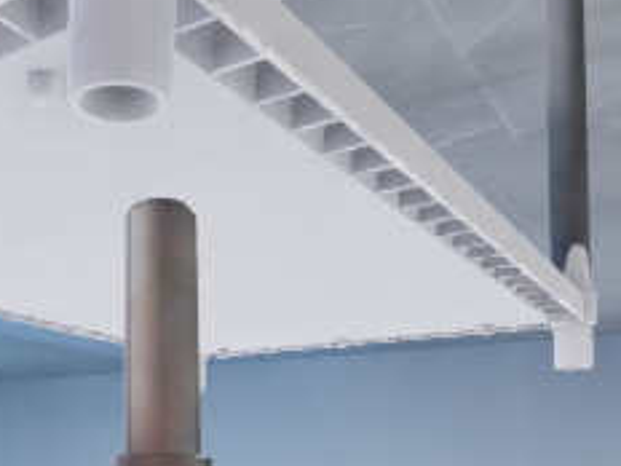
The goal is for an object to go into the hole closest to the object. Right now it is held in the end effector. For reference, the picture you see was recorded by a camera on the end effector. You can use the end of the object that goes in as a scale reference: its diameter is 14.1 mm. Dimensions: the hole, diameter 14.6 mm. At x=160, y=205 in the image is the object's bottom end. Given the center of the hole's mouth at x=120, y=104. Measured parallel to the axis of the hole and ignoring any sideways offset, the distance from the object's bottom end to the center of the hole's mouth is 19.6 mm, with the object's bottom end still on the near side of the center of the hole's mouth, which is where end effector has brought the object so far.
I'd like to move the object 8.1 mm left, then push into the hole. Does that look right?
Yes. It's already straight, so go ahead.
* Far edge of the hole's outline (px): x=120, y=121
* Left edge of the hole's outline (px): x=80, y=103
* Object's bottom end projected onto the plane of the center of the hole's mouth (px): x=162, y=106
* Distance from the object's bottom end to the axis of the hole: 8.1 mm
